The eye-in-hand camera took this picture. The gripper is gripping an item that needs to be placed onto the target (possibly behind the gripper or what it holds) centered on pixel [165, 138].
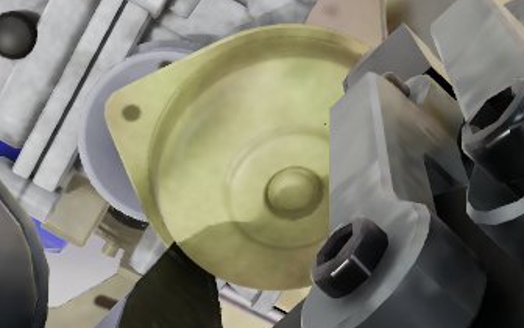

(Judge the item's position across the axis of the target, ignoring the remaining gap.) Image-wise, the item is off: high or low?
Low
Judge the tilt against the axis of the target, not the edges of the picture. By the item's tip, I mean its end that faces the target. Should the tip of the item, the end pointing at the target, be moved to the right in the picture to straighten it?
Yes
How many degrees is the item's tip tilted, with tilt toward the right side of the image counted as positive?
-9°
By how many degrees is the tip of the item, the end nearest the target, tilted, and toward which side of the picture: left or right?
9° to the left
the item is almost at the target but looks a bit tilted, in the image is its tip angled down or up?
its tip is angled up.
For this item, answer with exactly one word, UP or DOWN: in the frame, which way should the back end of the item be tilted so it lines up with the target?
UP
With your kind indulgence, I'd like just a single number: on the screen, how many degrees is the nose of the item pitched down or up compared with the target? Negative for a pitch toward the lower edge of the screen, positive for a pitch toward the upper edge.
+17°
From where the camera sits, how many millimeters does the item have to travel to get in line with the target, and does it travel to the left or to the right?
22.3 mm, to the left
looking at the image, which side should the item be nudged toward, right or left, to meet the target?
left
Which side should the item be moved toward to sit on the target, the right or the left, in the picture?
left
